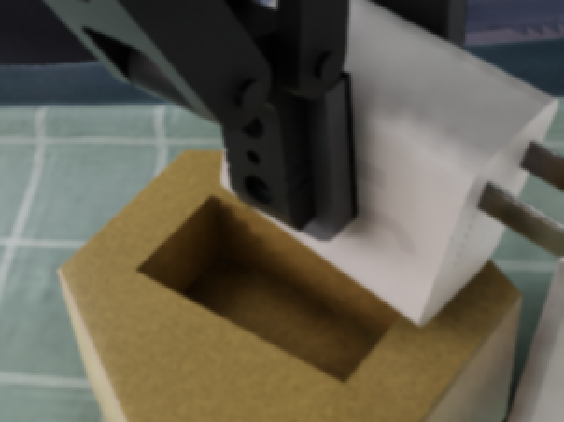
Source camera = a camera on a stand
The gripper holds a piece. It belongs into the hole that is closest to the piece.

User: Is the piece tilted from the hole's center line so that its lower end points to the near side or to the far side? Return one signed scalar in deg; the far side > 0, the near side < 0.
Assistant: 7
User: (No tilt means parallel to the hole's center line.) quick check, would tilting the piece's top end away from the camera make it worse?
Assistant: no
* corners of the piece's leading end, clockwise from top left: [224, 191], [289, 137], [485, 264], [419, 330]
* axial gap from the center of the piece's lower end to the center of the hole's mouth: 7 mm
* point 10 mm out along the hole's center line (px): [268, 247]
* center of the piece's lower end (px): [349, 226]
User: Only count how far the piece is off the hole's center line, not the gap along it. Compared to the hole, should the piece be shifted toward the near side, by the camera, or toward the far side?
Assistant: Toward the near side, 9 mm.
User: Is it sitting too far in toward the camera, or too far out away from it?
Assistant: Too far out away from it
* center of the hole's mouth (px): [271, 279]
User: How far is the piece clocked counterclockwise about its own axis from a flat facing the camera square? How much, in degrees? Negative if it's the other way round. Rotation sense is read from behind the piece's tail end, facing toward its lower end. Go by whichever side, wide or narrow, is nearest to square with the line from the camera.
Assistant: -26
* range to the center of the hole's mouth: 23.6 cm
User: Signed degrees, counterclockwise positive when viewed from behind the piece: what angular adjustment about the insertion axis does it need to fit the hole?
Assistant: +5
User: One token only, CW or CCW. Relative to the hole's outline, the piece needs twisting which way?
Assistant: CCW
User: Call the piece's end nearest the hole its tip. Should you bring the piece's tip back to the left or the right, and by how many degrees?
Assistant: The right, 9°
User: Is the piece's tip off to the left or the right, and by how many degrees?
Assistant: The left, 9°
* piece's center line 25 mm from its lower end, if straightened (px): [347, 138]
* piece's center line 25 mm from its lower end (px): [368, 149]
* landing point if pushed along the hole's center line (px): [349, 247]
